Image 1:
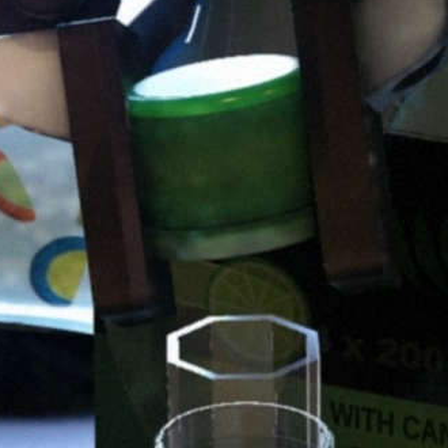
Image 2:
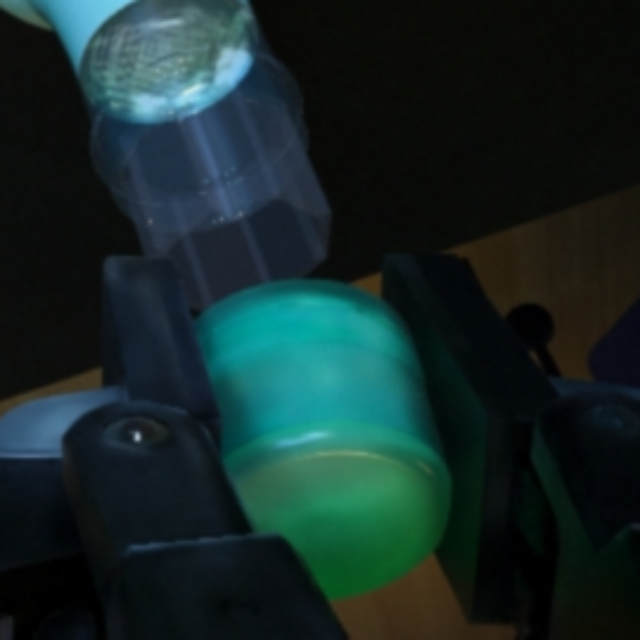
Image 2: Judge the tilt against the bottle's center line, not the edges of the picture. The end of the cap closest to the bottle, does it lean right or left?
It leans right.
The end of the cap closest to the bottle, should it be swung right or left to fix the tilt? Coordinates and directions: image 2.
It should be swung left.
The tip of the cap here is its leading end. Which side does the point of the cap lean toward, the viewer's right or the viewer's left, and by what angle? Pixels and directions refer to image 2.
The viewer's right, 5.7°
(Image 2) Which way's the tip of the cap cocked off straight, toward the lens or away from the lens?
Away
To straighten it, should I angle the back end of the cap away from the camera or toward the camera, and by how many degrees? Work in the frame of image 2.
Away from the camera, 12.2 degrees
